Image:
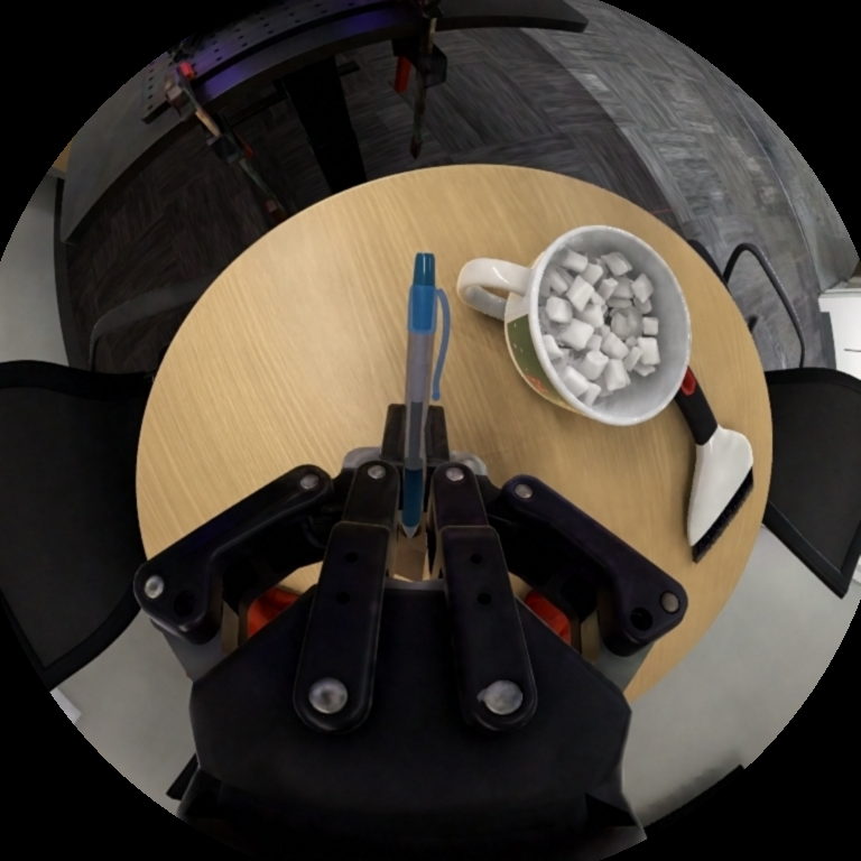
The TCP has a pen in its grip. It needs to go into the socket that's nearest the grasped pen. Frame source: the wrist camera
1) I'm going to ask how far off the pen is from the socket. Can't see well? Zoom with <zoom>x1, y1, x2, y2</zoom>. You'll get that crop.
<zoom>360, 480, 480, 600</zoom>
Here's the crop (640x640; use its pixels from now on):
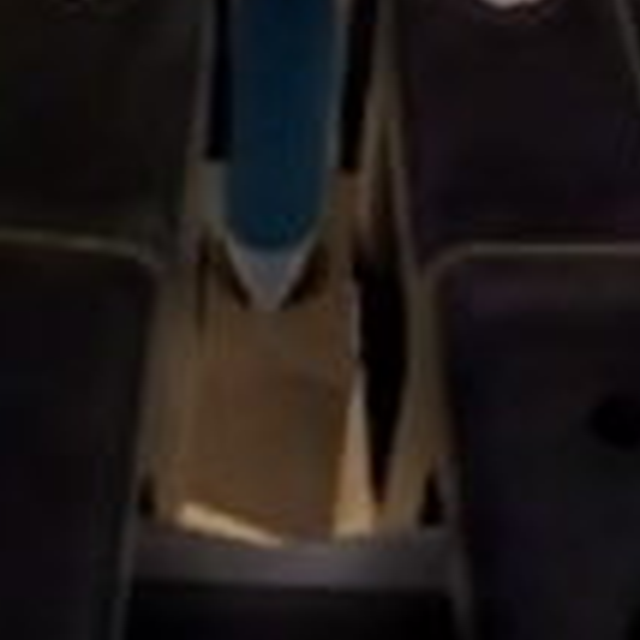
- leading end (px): (266, 306)
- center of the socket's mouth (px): (270, 261)
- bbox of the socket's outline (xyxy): [210, 216, 330, 308]
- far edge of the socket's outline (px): (273, 216)
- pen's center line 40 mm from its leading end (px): (281, 24)
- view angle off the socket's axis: 39°
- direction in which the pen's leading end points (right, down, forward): [-0.08, 0.83, 0.55]
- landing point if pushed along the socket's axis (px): (266, 311)
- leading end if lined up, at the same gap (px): (271, 255)

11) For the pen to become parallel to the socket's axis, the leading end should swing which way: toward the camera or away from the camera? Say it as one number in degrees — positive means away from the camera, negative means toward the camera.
0

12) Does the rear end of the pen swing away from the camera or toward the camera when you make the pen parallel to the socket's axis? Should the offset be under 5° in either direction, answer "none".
none

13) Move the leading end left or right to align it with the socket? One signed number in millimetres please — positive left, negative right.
-0.2

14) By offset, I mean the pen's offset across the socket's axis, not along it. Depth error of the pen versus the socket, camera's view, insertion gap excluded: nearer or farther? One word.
nearer

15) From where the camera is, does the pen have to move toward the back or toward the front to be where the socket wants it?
back
